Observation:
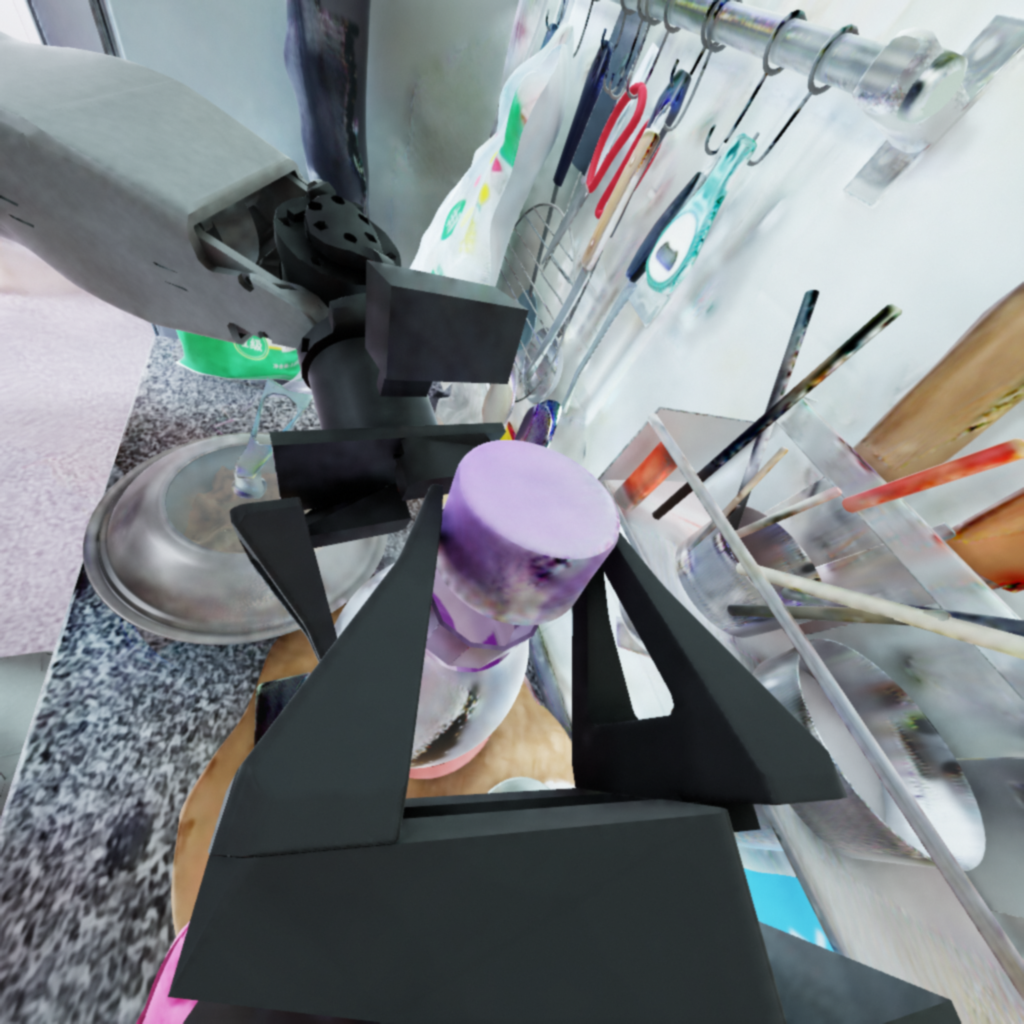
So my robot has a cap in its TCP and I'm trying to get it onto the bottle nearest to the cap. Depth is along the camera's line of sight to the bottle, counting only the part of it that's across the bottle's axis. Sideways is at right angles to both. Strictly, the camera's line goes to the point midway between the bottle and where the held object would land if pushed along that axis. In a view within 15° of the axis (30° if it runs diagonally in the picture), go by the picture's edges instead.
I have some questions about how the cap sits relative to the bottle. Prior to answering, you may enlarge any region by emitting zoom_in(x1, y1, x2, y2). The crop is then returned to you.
zoom_in(360, 460, 670, 770)
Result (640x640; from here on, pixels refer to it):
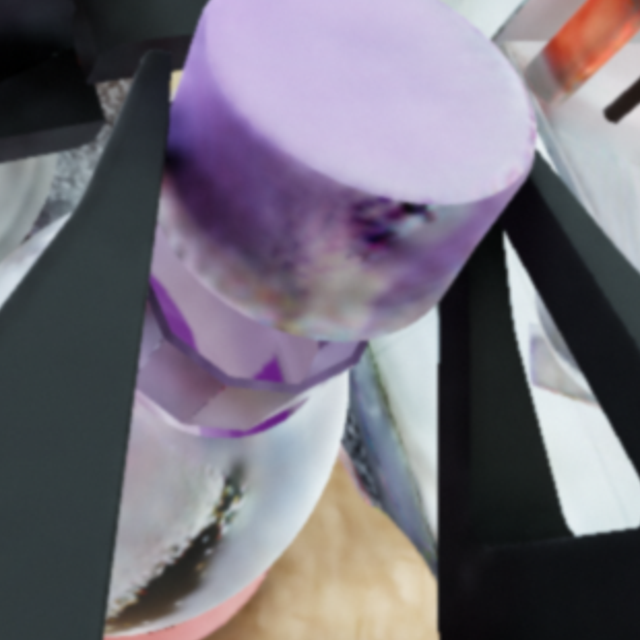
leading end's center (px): [310, 194]
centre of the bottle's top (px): [269, 256]
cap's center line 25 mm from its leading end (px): [370, 77]
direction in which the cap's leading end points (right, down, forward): [-0.32, 0.69, 0.65]
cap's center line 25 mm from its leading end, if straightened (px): [384, 105]
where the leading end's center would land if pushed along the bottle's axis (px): [283, 227]
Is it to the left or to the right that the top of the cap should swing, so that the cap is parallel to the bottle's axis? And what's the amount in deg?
right, 9°
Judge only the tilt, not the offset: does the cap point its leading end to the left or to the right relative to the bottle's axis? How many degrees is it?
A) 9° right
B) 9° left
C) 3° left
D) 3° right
A
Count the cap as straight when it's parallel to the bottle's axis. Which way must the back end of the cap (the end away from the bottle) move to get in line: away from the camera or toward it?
Toward it
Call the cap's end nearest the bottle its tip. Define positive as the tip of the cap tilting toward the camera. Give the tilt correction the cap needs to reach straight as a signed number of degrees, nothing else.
-7
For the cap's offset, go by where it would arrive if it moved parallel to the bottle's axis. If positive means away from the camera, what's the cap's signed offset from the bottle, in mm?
+5.8 mm
